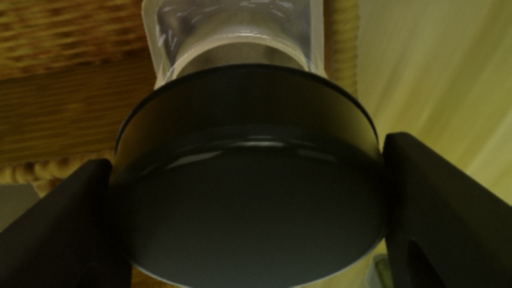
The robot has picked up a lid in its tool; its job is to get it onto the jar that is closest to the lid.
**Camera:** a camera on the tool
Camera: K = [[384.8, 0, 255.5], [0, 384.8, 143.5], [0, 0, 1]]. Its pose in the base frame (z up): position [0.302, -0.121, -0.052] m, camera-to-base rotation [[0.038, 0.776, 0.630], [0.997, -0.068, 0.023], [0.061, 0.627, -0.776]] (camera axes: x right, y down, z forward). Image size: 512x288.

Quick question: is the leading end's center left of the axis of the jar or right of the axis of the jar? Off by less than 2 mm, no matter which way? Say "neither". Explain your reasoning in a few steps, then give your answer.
Leading end at (248, 168), jar at (243, 114)
Gap along the axis ≈ 18.3 mm
Pushed straight on, it lands at (244, 108)
Its miss has a component of 1.2 px right
Scale that way ≈ 4.78 px/mm
Offset = 1.2 / 4.78 = 0.3 mm
Final answer: neither
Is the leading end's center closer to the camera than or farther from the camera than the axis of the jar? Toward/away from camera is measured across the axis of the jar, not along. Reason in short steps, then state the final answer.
Leading end at (248, 168), jar at (243, 114)
Gap along the axis ≈ 18.3 mm
Pushed straight on, it lands at (244, 108)
Its miss has a component of 6.0 px closer to the camera
Scale that way ≈ 3.97 px/mm
Offset = 6.0 / 3.97 = 1.5 mm
Final answer: Closer
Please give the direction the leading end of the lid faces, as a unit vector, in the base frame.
[-0.14, 0.02, -0.99]
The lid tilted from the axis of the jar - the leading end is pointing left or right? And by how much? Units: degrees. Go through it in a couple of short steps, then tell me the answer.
Leading end at (248, 168)
10 mm back along its center line: (250, 218)
If it were straight, that would be at (251, 212)
The difference has a component of 1.0 px left
At about 6.57 px/mm, that's 1.0 / 6.57 = 0.2 mm
Its tail end leans asin(0.2 / 10) = 1° that way, so its leading end points right
Final answer: Right, 1 degree
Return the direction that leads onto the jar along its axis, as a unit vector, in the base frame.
[0.00, 0.00, -1.00]
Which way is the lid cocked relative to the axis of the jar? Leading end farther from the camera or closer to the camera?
Closer
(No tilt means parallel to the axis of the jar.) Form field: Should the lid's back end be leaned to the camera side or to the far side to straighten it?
The back end should be leaned 8° to the camera side.
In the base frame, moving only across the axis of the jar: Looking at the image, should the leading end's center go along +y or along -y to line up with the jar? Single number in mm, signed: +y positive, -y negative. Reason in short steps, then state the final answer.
Move right ≈ -0.3 mm, along [0.00, 1.00, 0.00]
Move farther from the camera ≈ 1.5 mm, along [1.00, 0.00, 0.00]
y: -0.3 × 1.0 + 1.5 × 0.0 = -0.3 mm
Final answer: -0.3
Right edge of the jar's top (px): (333, 109)
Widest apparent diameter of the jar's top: 182 px
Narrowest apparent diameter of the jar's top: 150 px
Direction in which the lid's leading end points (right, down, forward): [-0.05, -0.73, 0.68]
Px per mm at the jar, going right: 4.8
